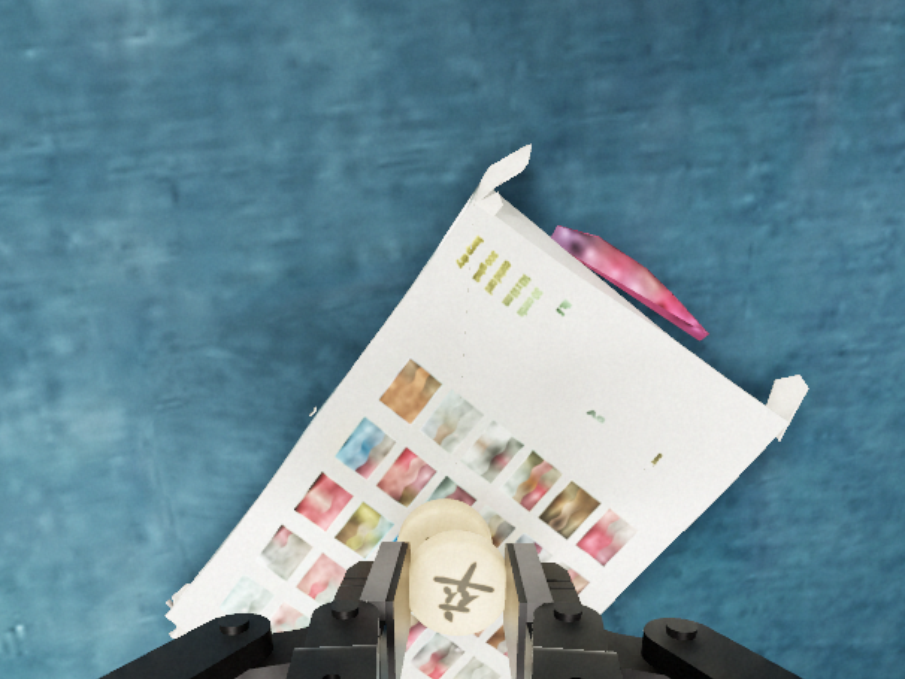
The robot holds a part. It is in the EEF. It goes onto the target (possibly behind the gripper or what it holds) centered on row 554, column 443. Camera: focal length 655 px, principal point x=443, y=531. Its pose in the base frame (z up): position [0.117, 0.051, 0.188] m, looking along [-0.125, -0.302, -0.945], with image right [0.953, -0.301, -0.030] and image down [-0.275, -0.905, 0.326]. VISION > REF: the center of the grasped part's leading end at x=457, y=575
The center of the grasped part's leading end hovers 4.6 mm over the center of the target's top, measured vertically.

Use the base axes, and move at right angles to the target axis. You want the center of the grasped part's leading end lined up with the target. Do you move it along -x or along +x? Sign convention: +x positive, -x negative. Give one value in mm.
-2

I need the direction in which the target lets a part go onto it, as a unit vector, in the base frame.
[0.00, 0.00, -1.00]

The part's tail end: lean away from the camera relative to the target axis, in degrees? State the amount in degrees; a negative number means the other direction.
1

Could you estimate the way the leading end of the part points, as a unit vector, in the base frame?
[0.00, 0.01, -1.00]

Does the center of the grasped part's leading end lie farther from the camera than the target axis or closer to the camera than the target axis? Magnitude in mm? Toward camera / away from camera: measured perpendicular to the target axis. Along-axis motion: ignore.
4 mm farther

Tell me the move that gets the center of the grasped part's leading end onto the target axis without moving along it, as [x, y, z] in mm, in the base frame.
[-2.2, 4.7, 0.0]
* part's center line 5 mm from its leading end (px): x=457, y=583
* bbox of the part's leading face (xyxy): [407, 528, 506, 619]
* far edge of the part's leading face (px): x=454, y=619
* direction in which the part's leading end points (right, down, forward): [0.03, -0.34, 0.94]
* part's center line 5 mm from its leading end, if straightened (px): x=457, y=583
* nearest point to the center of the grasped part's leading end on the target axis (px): x=443, y=561
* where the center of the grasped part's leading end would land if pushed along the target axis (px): x=457, y=568
